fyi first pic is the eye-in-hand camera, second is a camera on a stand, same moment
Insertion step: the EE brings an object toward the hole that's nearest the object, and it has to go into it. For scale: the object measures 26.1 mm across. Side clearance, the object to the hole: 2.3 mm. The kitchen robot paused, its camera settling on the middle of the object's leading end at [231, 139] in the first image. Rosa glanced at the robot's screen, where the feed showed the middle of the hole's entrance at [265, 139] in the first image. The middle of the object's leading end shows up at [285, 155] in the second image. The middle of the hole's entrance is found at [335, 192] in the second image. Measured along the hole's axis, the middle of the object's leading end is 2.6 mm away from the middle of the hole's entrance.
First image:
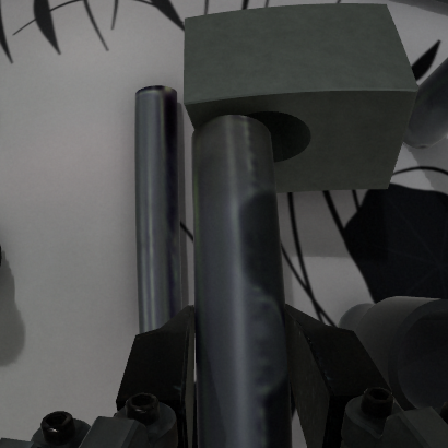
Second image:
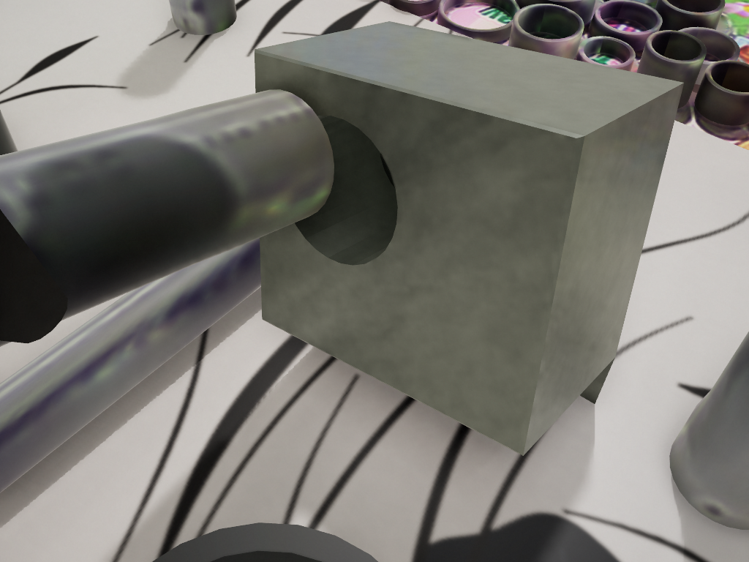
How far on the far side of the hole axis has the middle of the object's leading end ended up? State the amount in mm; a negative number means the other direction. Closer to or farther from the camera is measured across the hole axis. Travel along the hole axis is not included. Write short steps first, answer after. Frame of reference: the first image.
The first image: leading end at [231, 139], hole at [265, 139]
The second image: leading end at [285, 155], hole at [335, 192]
Let g be the gap along the axis, d the offset away from the first image's camera, and s the offset to the right in the first image
s ≈ -11.6 mm
In the first image it looks -0.9 mm out along the axis: 0.8 g + 0.59 d + 0.03 s = -0.9
In the second image it looks -10.8 mm across the axis (down is positive): 0.79 d + 0.62 s = -10.8
Solving: g = 2.7 mm, d = -4.6 mm
So: -4.6
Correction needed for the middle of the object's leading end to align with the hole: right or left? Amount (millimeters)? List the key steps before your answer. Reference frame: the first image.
Leading end at [231, 139], hole at [265, 139]
Gap along the axis ≈ 2.6 mm
Pushed straight in, it lands at [230, 133]
Its miss has a component of 34.5 px left
Scale that way ≈ 2.97 px/mm
Offset = 34.5 / 2.97 = 11.6 mm
So: 11.6 mm right
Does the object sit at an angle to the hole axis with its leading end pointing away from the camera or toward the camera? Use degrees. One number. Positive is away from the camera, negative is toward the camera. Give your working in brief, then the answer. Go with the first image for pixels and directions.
If it were straight, the object would be seen about 53° from end-on
It's seen about 52° from end-on
Its rear end leans 53 - 52 = 1° toward the camera, so its leading end points away from the camera
So: 1
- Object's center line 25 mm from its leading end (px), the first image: [234, 201]
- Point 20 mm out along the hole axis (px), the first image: [270, 187]
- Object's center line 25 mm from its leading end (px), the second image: [188, 187]
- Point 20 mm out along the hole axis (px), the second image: [263, 223]
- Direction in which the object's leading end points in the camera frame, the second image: [0.61, -0.35, 0.71]
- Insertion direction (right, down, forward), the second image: [0.62, -0.36, 0.69]
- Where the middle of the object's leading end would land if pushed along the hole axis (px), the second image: [294, 152]
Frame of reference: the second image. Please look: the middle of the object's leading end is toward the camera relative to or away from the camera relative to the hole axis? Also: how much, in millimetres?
6.8 mm away
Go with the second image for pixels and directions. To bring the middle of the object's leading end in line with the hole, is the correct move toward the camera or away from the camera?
Toward
